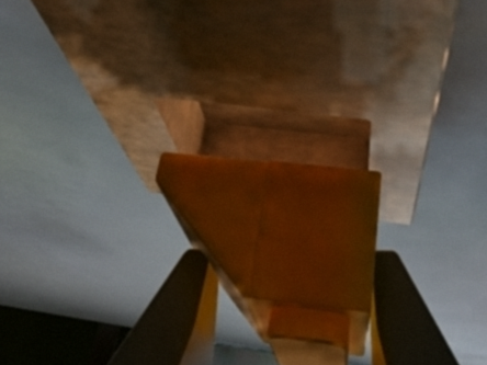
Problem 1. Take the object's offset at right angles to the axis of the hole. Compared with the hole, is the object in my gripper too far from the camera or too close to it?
It's too close to the camera.

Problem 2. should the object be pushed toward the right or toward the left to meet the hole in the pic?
toward the left

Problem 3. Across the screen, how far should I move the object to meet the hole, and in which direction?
2.6 mm to the left
